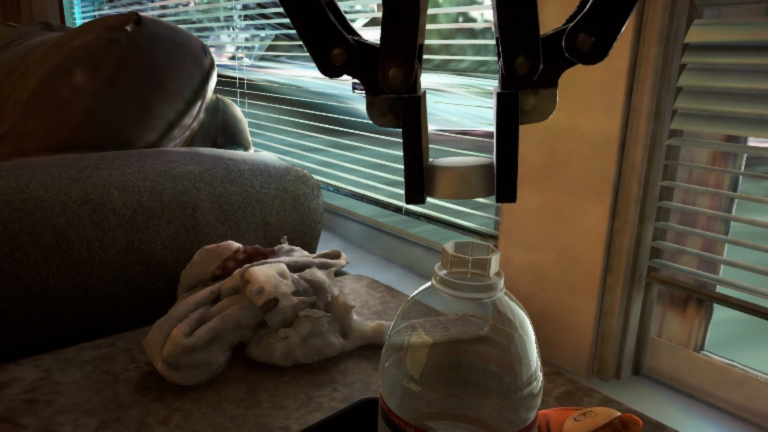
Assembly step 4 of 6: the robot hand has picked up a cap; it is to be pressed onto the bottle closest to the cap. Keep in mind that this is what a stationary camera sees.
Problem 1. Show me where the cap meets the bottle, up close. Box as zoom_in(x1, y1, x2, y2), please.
zoom_in(370, 130, 550, 310)
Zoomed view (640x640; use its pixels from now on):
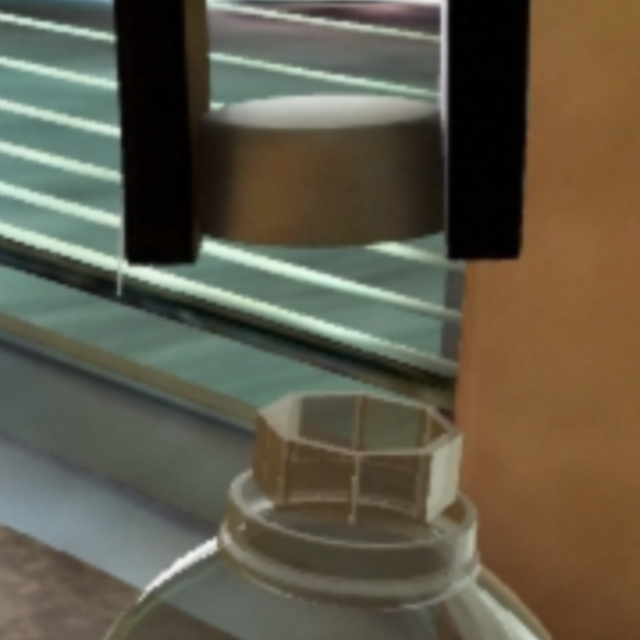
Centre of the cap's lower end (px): (324, 220)
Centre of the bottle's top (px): (359, 421)
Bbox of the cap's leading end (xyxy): [189, 195, 461, 248]
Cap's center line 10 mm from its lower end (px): (323, 120)
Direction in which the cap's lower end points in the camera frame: [0.05, 0.97, 0.23]
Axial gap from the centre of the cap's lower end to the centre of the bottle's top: 23.4 mm
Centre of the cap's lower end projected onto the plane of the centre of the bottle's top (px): (306, 441)
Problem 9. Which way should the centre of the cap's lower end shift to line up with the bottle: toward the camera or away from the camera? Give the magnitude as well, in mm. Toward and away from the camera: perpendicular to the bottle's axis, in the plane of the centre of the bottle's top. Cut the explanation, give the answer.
Away, 7.7 mm
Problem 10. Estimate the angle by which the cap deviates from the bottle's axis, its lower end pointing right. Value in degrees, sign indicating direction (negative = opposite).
5
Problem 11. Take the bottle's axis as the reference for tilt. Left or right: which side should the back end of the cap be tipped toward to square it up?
Right
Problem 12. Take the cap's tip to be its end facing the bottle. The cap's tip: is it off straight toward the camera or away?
Toward, by 2°.
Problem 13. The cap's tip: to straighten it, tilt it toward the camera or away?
Away, by 2°.
